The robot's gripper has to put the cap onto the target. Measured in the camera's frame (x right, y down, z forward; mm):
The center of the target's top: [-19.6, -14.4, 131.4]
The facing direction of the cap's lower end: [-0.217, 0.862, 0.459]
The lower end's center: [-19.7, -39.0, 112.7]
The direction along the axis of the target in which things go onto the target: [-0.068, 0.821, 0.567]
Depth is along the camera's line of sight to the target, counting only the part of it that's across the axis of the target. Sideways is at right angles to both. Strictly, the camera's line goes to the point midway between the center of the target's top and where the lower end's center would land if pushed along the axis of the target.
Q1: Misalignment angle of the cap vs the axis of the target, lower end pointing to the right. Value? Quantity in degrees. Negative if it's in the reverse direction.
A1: -9
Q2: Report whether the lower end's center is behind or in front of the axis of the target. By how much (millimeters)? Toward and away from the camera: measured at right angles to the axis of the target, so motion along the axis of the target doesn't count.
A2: In front, 1.2 mm
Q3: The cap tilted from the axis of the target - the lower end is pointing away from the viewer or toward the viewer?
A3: Toward
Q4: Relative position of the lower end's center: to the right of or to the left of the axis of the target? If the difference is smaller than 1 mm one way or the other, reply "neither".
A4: Left
